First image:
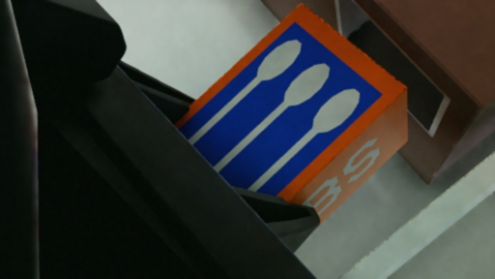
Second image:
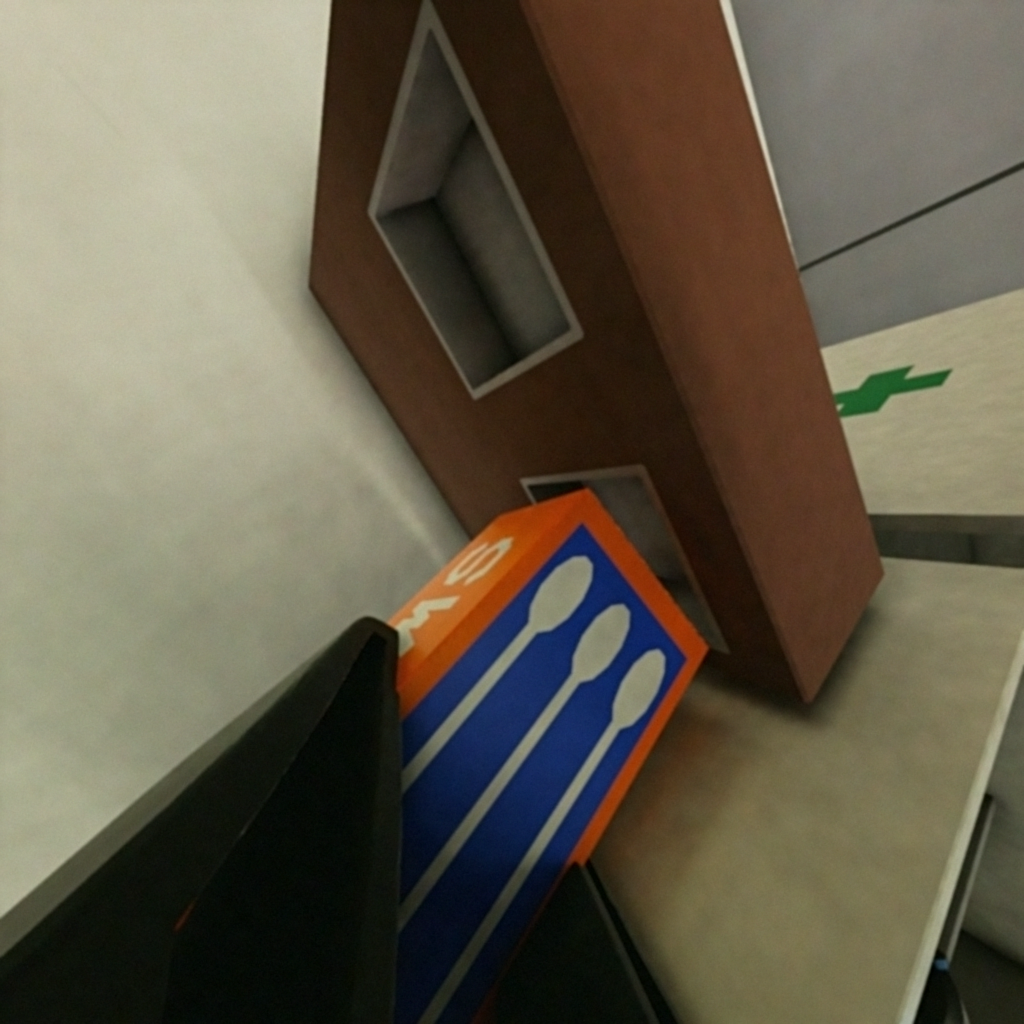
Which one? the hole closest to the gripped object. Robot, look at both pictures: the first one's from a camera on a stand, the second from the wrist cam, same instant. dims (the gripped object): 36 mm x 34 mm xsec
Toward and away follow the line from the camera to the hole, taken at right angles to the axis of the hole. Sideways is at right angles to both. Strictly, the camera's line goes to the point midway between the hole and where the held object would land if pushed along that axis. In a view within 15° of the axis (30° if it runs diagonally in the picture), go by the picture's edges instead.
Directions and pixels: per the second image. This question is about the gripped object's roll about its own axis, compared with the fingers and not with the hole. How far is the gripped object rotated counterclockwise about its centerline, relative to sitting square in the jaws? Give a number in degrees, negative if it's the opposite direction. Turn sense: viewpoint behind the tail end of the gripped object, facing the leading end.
1
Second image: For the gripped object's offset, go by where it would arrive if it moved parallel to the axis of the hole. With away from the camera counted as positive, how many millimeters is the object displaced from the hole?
-3.2 mm
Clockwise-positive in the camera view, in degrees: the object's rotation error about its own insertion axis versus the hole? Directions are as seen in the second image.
-9°
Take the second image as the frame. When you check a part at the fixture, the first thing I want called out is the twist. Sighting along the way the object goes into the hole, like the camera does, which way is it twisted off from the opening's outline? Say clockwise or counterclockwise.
counterclockwise
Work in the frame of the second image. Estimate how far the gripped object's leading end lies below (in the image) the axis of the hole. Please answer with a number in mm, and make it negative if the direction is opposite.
-0.5
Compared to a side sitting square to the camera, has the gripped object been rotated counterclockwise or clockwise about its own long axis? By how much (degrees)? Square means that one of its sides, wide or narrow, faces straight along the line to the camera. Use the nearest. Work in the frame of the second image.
Clockwise, 27 degrees
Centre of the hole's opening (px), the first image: (386, 64)
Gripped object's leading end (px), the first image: (357, 74)
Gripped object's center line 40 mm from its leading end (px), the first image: (248, 177)
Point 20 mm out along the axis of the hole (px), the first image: (328, 111)
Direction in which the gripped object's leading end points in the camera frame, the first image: [0.73, -0.68, 0.06]
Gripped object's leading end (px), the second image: (590, 572)
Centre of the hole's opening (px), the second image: (611, 555)
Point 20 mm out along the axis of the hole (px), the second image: (547, 616)
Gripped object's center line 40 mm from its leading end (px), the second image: (447, 745)
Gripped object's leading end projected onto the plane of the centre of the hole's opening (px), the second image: (614, 548)
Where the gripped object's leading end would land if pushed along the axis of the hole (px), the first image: (380, 55)
